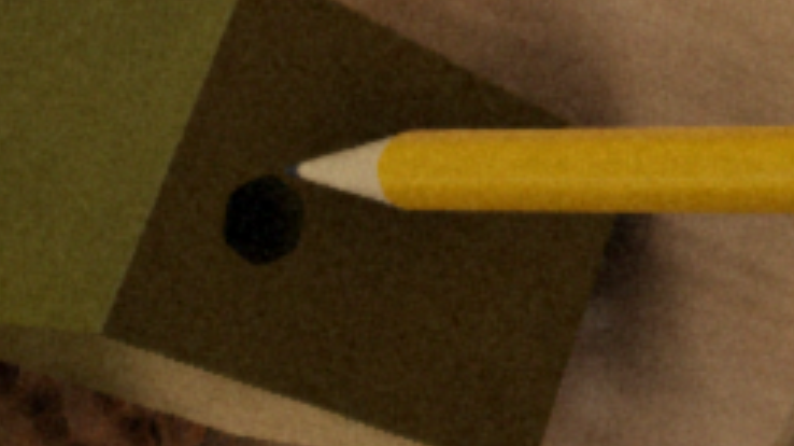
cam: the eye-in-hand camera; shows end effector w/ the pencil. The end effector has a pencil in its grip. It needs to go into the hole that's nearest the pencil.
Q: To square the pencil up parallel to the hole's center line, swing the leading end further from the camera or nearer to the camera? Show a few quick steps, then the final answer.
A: If it were straight, the pencil would be seen about 33° from end-on
It's seen about 37° from end-on
Its rear end leans 37 - 33 = 4° further from the camera, so its leading end points nearer to the camera
=> further
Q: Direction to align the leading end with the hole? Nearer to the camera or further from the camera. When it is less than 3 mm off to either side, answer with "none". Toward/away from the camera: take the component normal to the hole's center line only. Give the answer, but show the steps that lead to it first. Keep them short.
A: Leading end at [285, 170], hole at [264, 220]
Gap along the axis ≈ 6.2 mm
Pushed straight in, it lands at [248, 169]
Its miss has a component of 20.6 px nearer to the camera
Scale that way ≈ 9.03 px/mm
Offset = 20.6 / 9.03 = 2.3 mm
=> none
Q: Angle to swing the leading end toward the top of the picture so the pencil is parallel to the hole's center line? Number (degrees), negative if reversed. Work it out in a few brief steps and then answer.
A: Leading end at [285, 170]
50 mm back along its center line: [656, 170]
If it were straight, that would be at [629, 183]
The difference has a component of 14.7 px toward the top of the picture
At about 11.45 px/mm, that's 14.7 / 11.45 = 1.3 mm
Its rear end leans asin(1.3 / 50) = 1° that way, so its leading end points toward the bottom of the picture
=> 1
